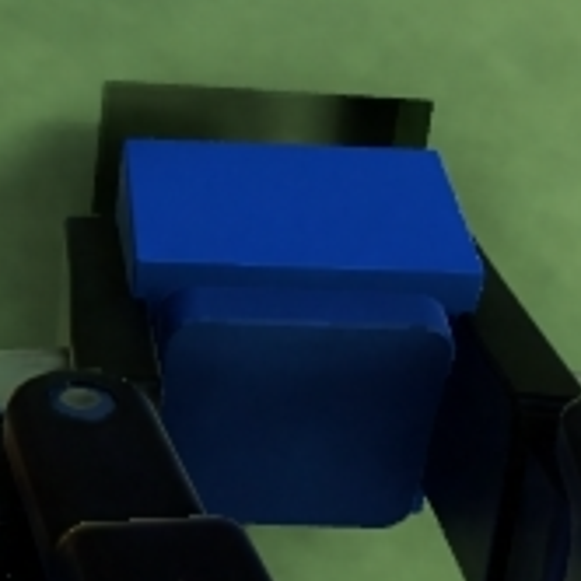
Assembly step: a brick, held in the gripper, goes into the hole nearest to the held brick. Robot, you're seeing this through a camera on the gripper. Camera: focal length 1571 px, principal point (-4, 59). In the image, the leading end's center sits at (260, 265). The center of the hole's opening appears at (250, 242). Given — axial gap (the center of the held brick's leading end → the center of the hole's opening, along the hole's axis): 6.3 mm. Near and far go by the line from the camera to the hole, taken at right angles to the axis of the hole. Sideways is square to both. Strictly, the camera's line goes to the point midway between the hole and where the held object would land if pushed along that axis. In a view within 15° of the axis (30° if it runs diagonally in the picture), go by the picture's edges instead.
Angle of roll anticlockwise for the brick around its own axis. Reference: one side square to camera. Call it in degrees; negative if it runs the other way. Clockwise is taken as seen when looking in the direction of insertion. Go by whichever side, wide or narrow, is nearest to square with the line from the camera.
-16

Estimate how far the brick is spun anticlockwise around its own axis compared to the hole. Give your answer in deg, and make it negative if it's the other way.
+1

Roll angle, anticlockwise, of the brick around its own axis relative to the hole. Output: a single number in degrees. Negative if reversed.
+1

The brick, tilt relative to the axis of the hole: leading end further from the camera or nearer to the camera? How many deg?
13° nearer

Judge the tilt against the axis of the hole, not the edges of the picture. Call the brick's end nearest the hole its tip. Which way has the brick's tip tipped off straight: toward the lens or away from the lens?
Toward the lens, by 13°.
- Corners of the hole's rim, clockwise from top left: (103, 79), (434, 100), (386, 394), (76, 376)
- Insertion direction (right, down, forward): [0.00, -0.31, 0.95]
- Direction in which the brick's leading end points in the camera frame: [0.01, -0.54, 0.84]
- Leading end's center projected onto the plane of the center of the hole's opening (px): (251, 241)
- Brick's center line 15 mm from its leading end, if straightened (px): (284, 332)
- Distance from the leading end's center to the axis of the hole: 0.2 mm
